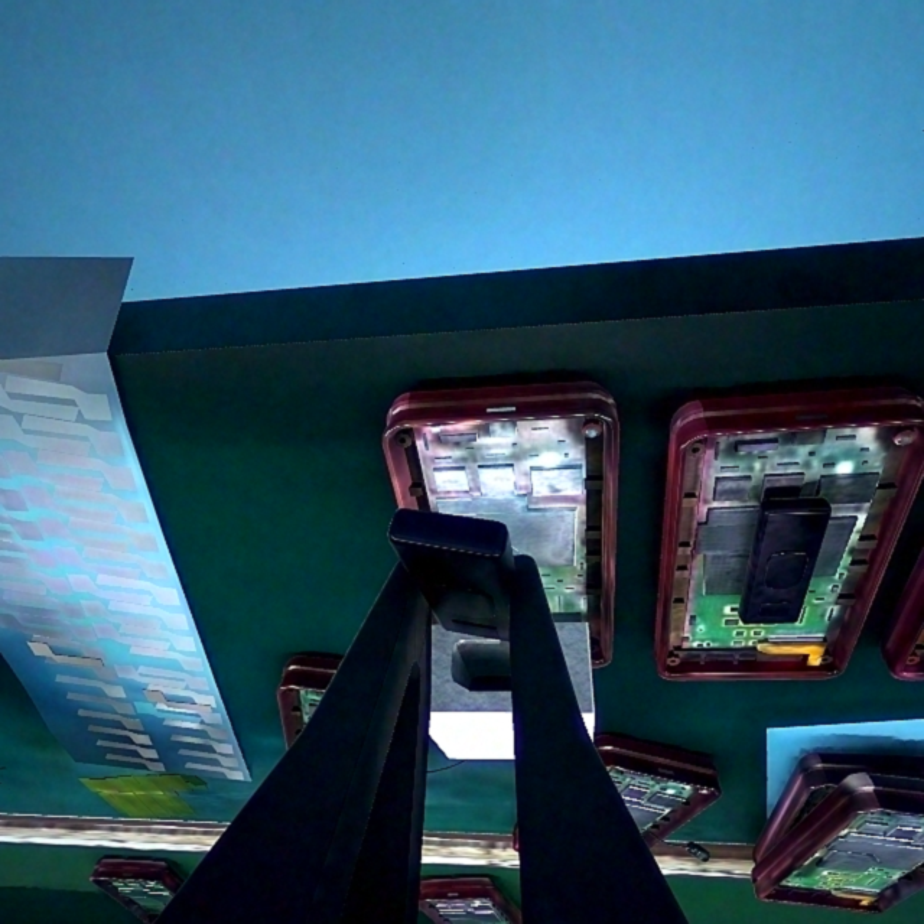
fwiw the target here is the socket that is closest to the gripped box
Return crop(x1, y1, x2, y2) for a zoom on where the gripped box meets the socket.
crop(360, 440, 670, 750)
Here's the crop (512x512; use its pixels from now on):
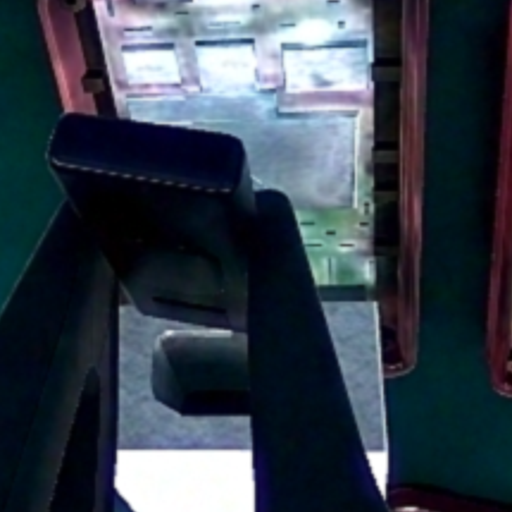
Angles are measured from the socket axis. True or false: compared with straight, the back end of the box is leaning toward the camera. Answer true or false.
true
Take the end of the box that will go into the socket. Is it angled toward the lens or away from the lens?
Away from the lens
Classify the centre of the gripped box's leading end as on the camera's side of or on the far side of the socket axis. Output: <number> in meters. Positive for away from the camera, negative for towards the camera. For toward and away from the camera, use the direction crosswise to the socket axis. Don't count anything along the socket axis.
0.0004
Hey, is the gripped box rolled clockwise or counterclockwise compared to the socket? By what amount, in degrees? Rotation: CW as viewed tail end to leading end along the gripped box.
11 degrees clockwise
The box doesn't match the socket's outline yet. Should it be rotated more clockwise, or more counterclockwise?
It should be rotated more counterclockwise.
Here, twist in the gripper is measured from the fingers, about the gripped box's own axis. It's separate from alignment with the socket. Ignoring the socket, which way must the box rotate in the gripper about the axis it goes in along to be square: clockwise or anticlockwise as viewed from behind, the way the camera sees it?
anticlockwise
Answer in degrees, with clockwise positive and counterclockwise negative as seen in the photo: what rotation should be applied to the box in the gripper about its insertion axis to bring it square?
-11°
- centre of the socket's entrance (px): (229, 371)
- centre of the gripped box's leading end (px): (205, 305)
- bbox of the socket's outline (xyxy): [150, 328, 310, 415]
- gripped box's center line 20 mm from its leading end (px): (183, 250)
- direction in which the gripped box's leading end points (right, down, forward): [0.14, 0.48, 0.86]
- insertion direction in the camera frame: [0.15, 0.56, 0.81]
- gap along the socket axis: 0.0235 m
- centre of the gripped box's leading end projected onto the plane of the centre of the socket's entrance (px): (226, 369)
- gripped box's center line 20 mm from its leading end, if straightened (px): (181, 232)
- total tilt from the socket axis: 6 degrees
